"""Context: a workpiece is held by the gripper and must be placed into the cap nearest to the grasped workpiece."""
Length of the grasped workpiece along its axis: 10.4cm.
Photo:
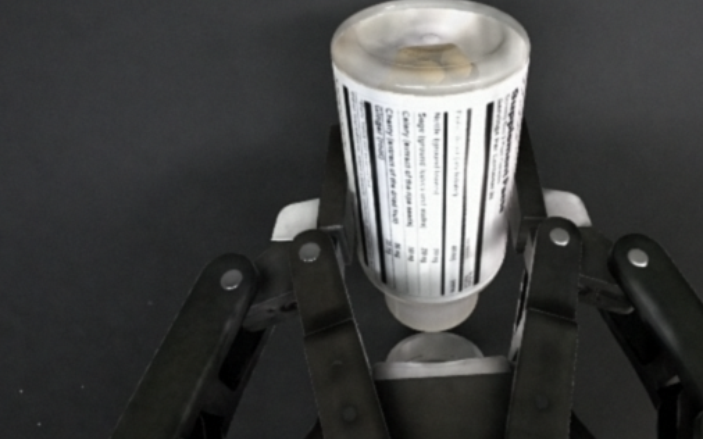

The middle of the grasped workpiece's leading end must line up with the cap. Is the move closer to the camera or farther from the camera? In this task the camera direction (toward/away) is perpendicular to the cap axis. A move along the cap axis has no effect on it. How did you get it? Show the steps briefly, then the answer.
Leading end at (431, 288), cap at (435, 364)
Gap along the axis ≈ 35.9 mm
Pushed straight in, it lands at (431, 370)
Its miss has a component of 5.9 px closer to the camera
Scale that way ≈ 1.86 px/mm
Offset = 5.9 / 1.86 = 3.2 mm
=> farther

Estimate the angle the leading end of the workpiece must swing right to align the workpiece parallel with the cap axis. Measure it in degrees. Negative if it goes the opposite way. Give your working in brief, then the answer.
Leading end at (431, 288)
50 mm back along its center line: (431, 189)
If it were straight, that would be at (431, 160)
The difference has a component of 0.1 px right
At about 3.02 px/mm, that's 0.1 / 3.02 = 0.0 mm
Its rear end leans asin(0.0 / 50) = 0° that way
=> 0

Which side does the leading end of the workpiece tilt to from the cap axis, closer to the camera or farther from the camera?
farther

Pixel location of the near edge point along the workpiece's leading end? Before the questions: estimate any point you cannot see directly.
(431, 332)

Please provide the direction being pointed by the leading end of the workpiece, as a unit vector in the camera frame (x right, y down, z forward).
[0.00, 0.82, 0.57]

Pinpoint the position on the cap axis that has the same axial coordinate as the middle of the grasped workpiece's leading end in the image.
(435, 283)
